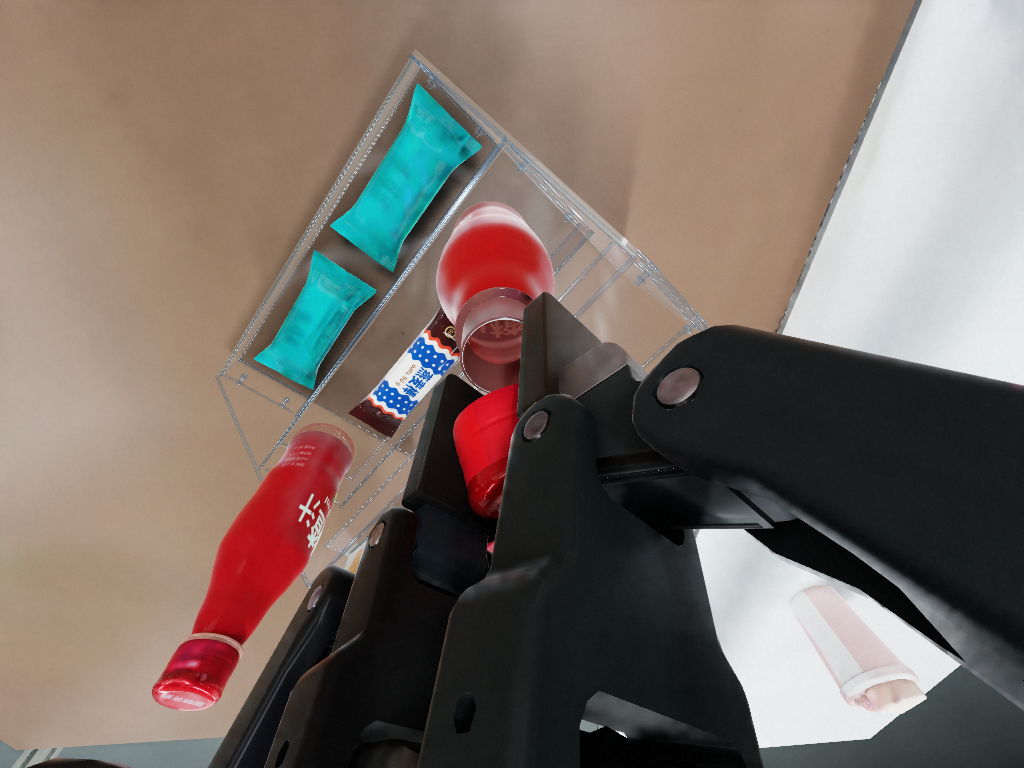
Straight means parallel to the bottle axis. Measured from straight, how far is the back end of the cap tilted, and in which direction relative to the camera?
29.0°, away from the camera
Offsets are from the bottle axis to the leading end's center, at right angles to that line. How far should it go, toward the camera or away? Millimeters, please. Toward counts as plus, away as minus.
+4.1 mm
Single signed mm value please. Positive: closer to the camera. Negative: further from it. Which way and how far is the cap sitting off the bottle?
-4.1
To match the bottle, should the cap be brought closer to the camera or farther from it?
Closer
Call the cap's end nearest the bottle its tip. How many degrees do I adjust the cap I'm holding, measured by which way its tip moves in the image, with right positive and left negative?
9.9°
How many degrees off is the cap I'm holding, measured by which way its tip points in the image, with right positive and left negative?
-9.9°
